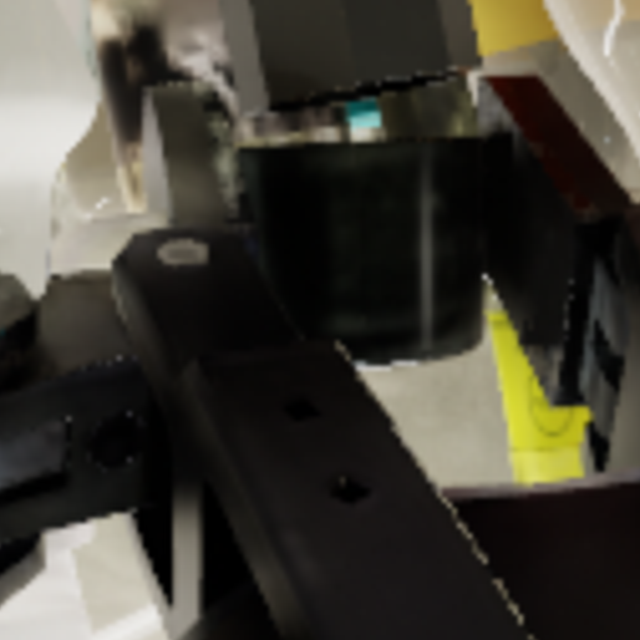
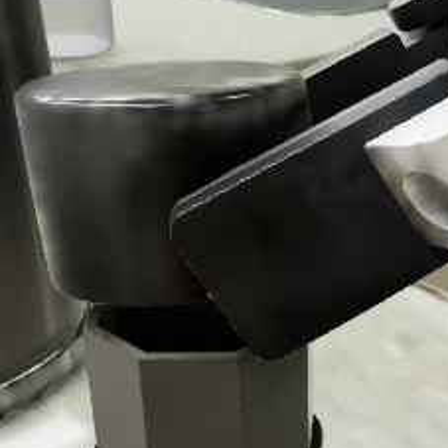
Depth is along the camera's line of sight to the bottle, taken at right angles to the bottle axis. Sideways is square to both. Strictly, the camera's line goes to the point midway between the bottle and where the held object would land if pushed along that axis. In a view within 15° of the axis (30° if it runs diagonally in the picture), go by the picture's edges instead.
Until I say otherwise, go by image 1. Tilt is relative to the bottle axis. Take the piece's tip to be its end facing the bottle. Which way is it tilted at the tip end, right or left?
right
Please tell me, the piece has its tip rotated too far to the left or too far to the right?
Too far to the right.
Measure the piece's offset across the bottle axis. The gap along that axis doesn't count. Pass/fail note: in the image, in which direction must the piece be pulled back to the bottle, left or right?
Right
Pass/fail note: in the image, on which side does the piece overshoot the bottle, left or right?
Left
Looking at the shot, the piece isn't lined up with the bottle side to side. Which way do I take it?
Right
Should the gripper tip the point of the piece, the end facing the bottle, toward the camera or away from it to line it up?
Away from it
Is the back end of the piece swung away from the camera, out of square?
Yes
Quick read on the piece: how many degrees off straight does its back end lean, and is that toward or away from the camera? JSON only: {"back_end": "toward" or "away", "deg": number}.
{"back_end": "away", "deg": 2.8}
